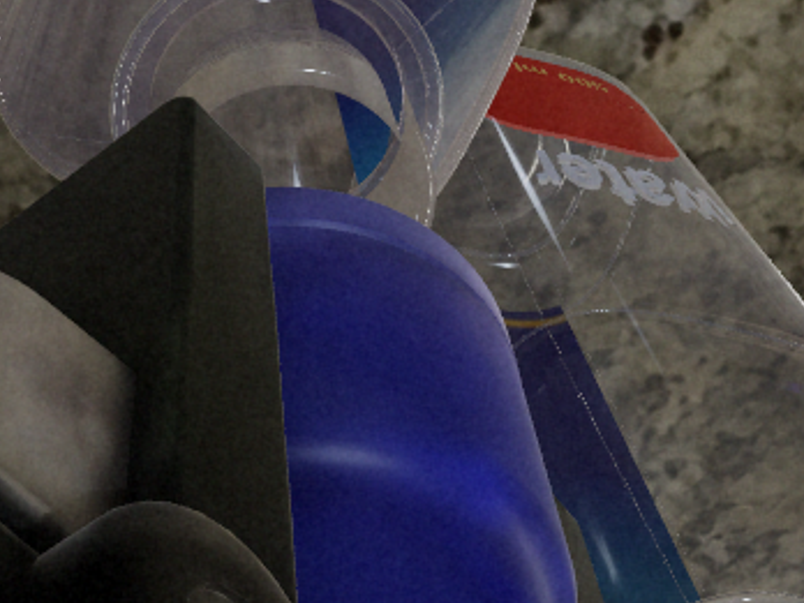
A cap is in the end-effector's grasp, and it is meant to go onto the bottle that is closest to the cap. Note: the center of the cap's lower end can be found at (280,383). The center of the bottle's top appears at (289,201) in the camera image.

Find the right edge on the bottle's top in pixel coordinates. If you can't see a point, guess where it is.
(437,184)
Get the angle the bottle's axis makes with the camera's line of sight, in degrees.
27°
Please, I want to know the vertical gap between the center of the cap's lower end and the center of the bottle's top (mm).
27.3 mm
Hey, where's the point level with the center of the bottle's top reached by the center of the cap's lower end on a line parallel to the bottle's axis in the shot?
(262,199)
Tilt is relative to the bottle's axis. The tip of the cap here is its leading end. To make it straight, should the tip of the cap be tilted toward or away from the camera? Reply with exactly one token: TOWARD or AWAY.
AWAY
